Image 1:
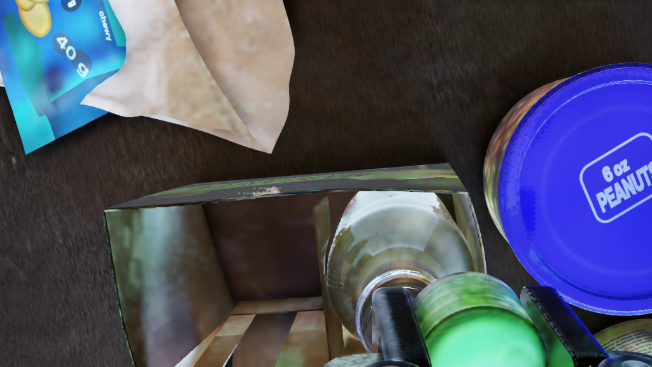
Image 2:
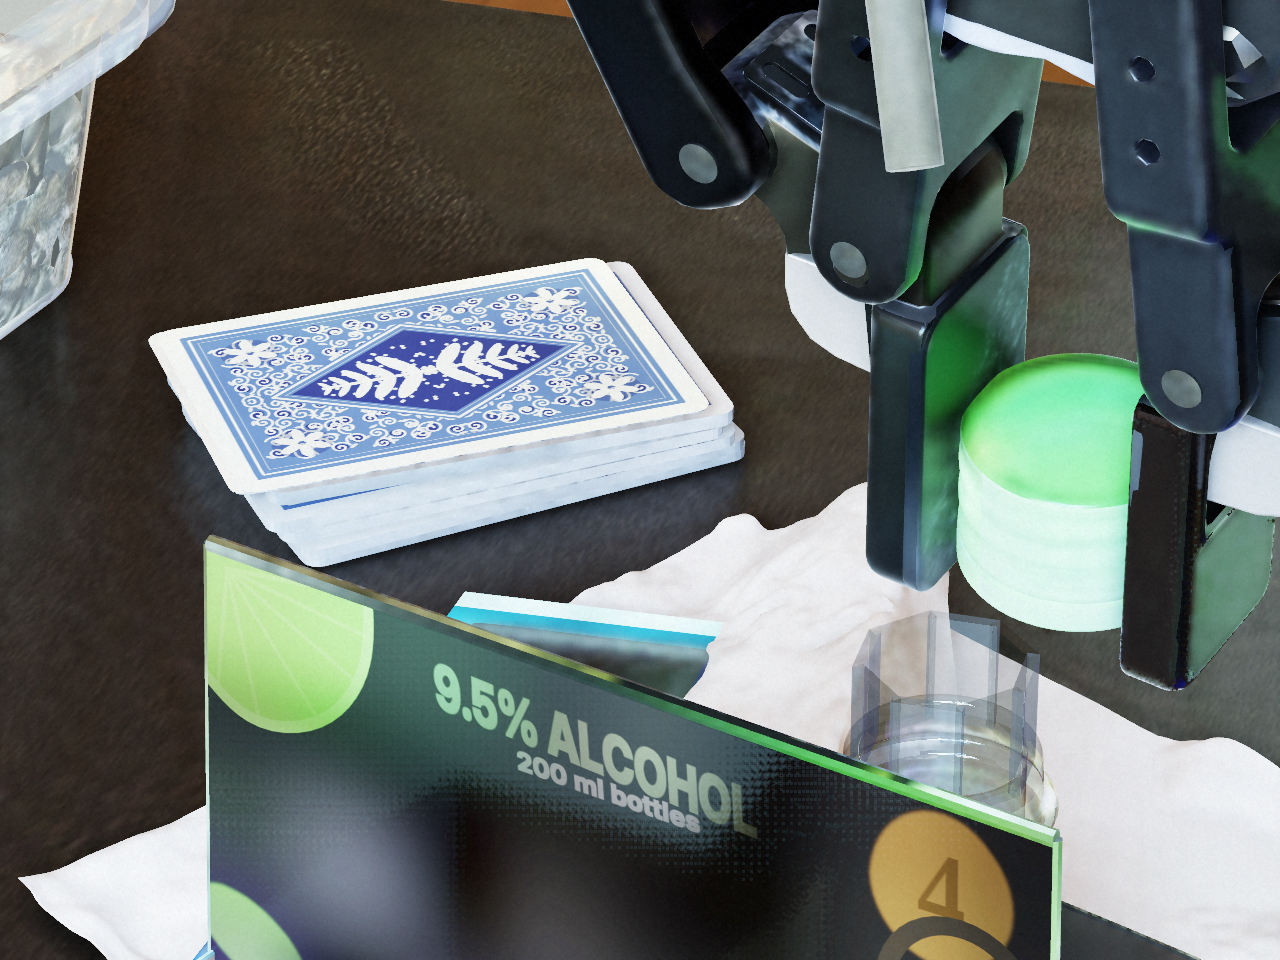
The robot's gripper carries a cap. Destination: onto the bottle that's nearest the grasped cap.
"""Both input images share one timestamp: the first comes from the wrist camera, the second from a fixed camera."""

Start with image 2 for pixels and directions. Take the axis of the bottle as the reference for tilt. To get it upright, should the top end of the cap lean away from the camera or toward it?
away
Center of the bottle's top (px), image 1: (407, 340)
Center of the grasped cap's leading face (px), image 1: (464, 327)
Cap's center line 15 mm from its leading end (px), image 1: (478, 361)
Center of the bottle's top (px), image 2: (946, 660)
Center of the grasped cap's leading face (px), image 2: (1076, 552)
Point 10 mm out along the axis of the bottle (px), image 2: (948, 582)
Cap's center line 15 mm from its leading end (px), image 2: (1080, 445)
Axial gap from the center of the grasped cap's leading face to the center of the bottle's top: 14 mm
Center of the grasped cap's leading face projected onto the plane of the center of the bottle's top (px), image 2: (1071, 662)
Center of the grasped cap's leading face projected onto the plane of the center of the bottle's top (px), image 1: (458, 310)

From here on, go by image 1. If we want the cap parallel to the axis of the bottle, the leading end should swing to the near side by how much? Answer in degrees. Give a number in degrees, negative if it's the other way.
-10

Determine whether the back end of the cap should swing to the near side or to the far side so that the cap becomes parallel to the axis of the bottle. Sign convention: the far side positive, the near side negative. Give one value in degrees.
-10
